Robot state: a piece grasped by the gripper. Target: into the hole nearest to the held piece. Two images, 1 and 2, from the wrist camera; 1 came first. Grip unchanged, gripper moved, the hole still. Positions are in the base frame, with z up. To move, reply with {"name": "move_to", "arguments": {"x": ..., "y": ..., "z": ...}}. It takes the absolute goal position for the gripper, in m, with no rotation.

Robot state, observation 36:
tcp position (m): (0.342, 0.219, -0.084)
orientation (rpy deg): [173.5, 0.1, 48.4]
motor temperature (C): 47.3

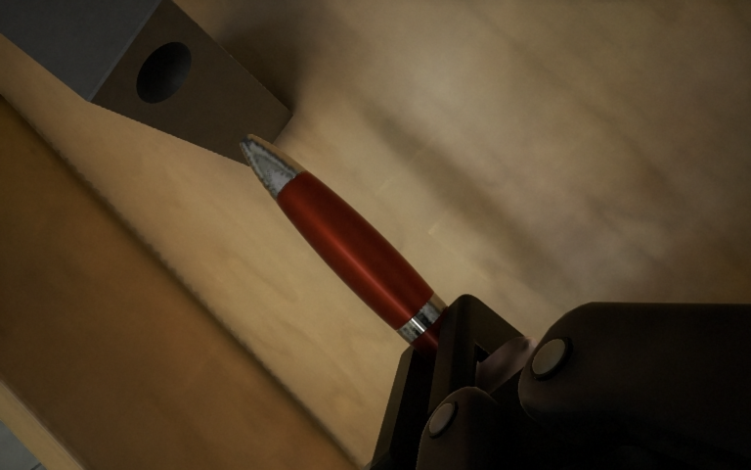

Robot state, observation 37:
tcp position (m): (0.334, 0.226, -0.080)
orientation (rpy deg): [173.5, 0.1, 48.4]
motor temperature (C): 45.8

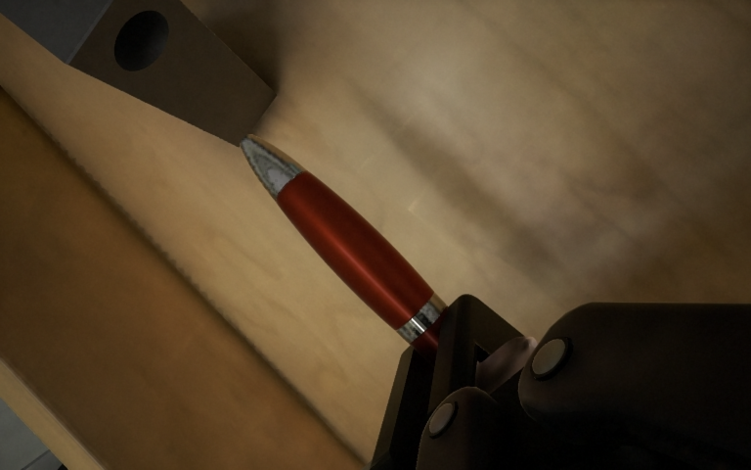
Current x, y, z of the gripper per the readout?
(0.334, 0.226, -0.080)
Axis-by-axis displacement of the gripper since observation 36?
(-0.008, 0.007, 0.004)
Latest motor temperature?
45.8 C
